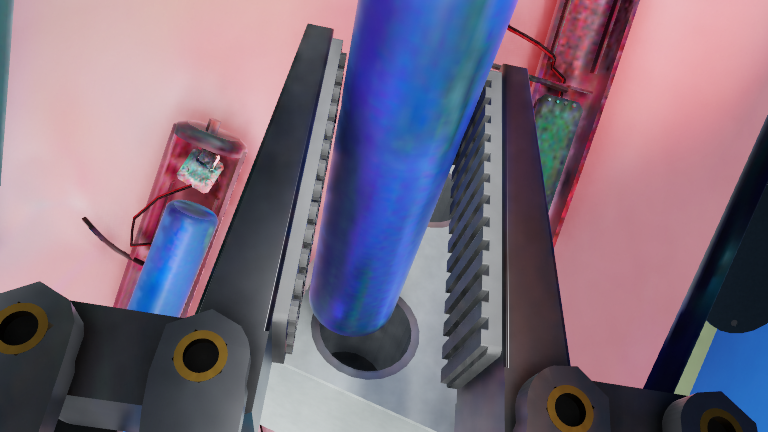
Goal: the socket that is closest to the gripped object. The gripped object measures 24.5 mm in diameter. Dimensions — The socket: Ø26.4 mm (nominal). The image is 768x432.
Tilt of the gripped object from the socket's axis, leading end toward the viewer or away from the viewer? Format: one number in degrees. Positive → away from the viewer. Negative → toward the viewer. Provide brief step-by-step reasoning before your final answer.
Leading end at [351, 301]
50 mm back along its center line: [383, 187]
If it were straight, that would be at [386, 181]
The difference has a component of 6.8 px toward the viewer
At about 3.13 px/mm, that's 6.8 / 3.13 = 2.2 mm
Its rear end leans asin(2.2 / 50) = 3° that way, so its leading end points away from the viewer
Answer: +3
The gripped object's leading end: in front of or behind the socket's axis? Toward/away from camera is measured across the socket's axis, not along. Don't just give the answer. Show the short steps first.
Leading end at [351, 301], socket at [366, 327]
Gap along the axis ≈ 2.2 mm
Pushed straight in, it lands at [350, 305]
Its miss has a component of 16.5 px away from the viewer
Scale that way ≈ 2.98 px/mm
Offset = 16.5 / 2.98 = 5.5 mm
Answer: Behind
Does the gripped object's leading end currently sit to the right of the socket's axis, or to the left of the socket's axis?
Left
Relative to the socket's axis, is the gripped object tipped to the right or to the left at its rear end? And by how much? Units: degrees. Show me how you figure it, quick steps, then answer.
Leading end at [351, 301]
50 mm back along its center line: [383, 187]
If it were straight, that would be at [386, 181]
The difference has a component of 1.0 px to the left
At about 4.48 px/mm, that's 1.0 / 4.48 = 0.2 mm
Its rear end leans asin(0.2 / 50) = 0° that way
Answer: 0°
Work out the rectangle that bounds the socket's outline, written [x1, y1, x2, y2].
[319, 288, 411, 371]
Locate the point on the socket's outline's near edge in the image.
[353, 368]
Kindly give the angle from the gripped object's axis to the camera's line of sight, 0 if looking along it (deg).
31
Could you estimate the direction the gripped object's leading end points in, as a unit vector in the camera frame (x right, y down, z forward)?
[-0.19, 0.62, 0.76]
